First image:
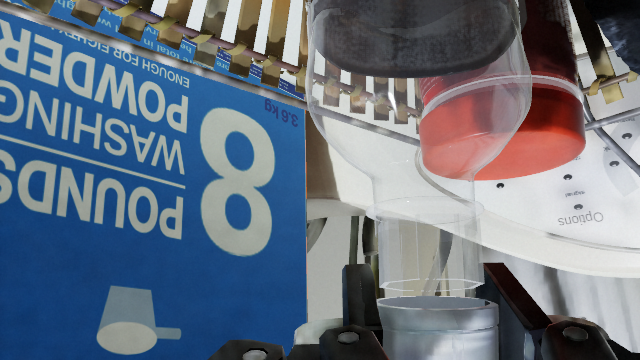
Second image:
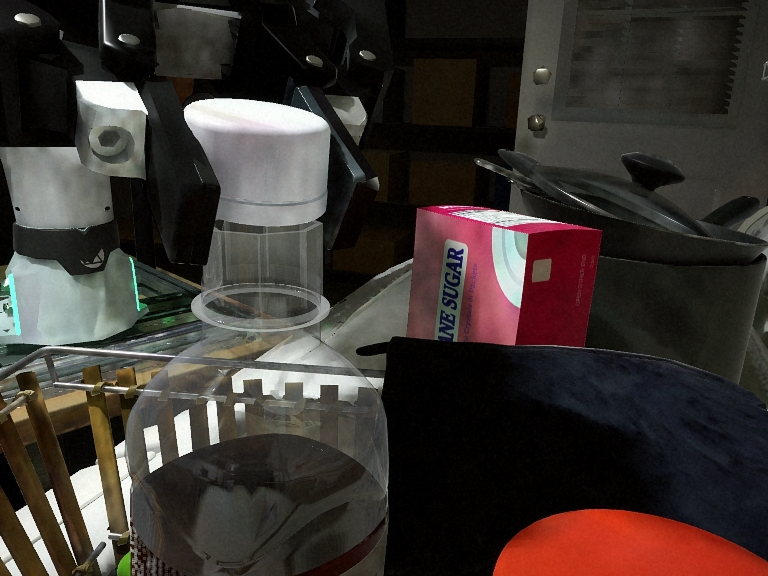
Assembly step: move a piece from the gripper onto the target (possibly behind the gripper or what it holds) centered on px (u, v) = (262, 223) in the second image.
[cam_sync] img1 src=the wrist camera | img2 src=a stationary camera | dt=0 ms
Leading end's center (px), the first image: (432, 301)
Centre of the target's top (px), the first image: (429, 285)
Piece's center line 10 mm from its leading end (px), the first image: (433, 343)
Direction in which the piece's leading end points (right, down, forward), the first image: [0.00, -1.00, 0.09]
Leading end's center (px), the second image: (255, 200)
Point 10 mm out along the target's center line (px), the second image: (261, 177)
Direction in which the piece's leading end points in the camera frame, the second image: [-0.15, 0.89, 0.44]
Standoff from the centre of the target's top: 4 mm
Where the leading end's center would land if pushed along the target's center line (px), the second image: (255, 220)
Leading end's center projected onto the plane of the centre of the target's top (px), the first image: (431, 283)
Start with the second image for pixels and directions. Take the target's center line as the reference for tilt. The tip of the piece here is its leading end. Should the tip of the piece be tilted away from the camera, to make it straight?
No
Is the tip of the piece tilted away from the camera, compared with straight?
Yes
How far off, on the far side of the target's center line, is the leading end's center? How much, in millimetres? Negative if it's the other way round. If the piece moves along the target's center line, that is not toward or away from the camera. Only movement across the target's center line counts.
3
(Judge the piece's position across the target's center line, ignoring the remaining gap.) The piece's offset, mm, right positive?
-1 mm
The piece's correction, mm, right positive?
1 mm
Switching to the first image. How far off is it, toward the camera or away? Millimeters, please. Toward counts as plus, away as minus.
+4 mm
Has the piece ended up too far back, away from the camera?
No
